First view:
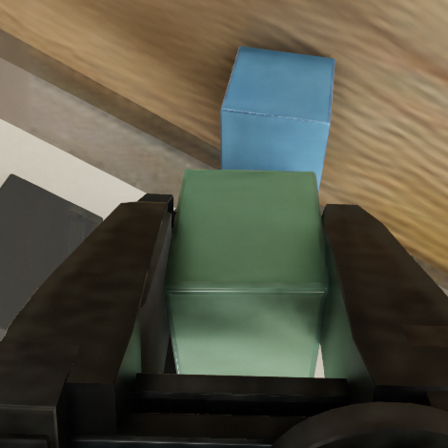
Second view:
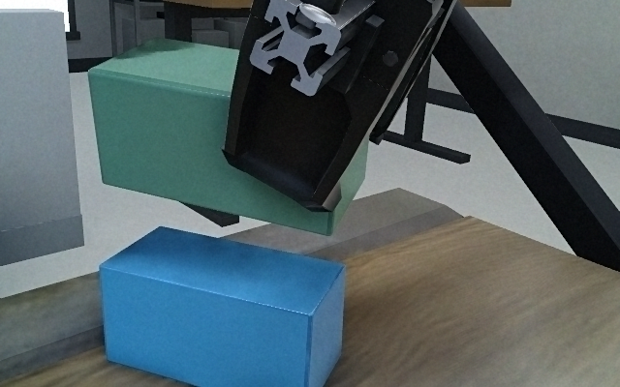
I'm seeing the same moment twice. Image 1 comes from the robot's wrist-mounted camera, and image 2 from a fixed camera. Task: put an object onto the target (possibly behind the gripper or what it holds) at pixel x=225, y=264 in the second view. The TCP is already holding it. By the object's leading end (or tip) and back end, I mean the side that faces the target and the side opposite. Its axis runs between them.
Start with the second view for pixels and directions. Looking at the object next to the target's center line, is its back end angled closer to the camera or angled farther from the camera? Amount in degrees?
closer, 9.9°
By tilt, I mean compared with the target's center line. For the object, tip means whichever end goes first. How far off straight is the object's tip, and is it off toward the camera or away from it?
9.9°, away from the camera
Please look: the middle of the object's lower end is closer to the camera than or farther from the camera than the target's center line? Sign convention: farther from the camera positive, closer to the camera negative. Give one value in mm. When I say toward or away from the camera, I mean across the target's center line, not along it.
1
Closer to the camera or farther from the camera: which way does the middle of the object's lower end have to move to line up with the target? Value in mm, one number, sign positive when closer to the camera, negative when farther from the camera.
1
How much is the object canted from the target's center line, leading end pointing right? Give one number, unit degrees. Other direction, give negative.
1.1
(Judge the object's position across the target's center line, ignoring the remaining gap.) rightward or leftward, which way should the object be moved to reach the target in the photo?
leftward
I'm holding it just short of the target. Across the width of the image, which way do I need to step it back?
To the left.
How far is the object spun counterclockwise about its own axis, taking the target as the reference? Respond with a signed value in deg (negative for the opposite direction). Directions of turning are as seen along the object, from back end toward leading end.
1.7
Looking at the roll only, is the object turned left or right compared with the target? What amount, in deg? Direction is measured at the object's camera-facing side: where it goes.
right, 1.7°
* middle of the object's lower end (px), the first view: [248, 252]
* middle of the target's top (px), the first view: [268, 189]
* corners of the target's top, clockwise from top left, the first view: [218, 107], [332, 123], [308, 255], [220, 240]
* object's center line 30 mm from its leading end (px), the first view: [245, 372]
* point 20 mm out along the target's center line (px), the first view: [257, 247]
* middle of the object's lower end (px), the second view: [236, 181]
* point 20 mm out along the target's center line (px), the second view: [225, 194]
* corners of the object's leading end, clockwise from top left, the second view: [100, 184], [163, 138], [365, 179], [331, 238]
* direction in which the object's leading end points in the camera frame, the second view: [-0.05, 0.86, 0.50]
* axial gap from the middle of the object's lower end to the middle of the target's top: 23 mm
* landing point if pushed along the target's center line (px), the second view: [236, 263]
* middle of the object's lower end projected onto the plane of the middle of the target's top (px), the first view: [263, 183]
